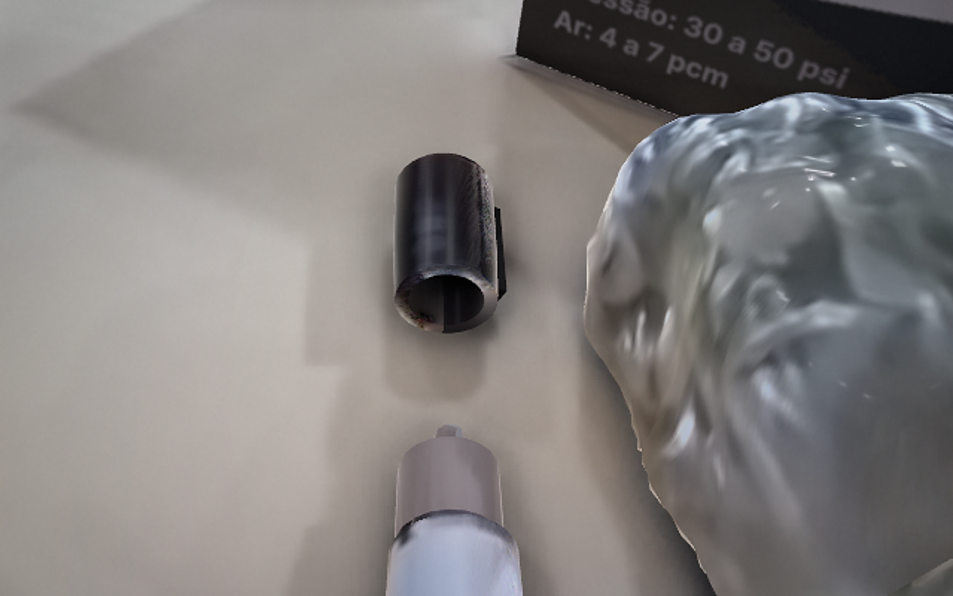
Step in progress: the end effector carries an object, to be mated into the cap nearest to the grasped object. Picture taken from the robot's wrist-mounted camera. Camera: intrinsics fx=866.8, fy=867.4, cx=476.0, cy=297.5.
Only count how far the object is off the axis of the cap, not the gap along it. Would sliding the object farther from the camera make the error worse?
Yes
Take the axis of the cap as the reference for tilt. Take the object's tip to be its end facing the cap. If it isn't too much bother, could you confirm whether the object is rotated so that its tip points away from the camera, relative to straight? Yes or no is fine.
Yes
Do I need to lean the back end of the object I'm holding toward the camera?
No.
